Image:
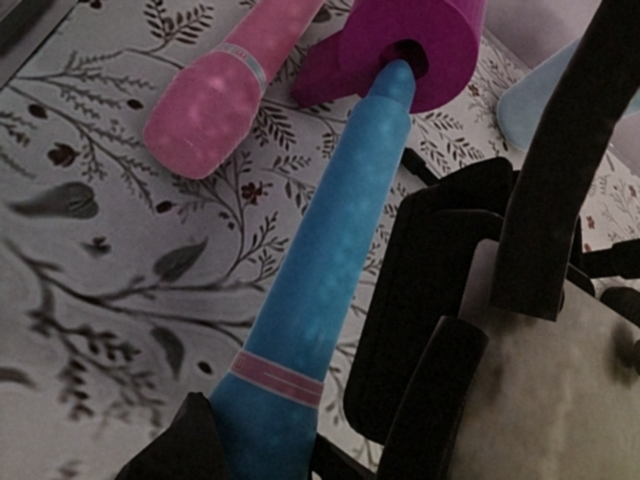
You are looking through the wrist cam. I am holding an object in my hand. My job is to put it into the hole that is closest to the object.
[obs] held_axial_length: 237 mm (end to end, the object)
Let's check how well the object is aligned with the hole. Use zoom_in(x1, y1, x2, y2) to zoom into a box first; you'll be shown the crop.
zoom_in(330, 40, 500, 210)
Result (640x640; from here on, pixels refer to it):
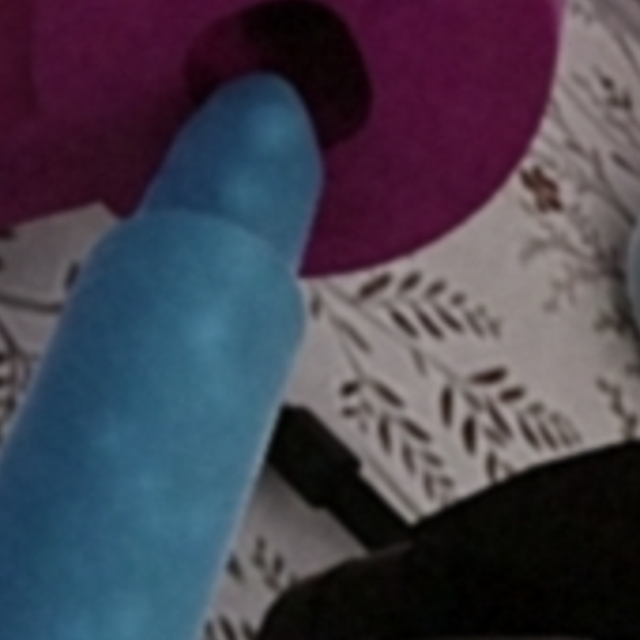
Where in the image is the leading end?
x=265, y=122
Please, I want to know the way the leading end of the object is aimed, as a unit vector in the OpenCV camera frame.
[0.36, -0.86, 0.35]
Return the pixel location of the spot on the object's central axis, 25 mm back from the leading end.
x=215, y=244
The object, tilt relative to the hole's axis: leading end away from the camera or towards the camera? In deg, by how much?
2° towards
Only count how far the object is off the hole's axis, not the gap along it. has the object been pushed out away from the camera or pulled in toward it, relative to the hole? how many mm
pushed out away from the camera, 2.9 mm
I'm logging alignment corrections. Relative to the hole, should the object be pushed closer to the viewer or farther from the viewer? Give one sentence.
It should be pushed closer to the viewer.
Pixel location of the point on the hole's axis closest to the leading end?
x=271, y=106
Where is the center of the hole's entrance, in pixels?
x=276, y=85
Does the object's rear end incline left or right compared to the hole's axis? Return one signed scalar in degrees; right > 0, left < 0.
-4
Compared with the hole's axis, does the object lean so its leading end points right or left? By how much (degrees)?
4° right
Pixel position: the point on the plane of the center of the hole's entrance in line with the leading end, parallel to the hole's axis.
x=270, y=102
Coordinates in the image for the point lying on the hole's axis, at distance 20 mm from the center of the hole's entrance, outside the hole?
x=249, y=181
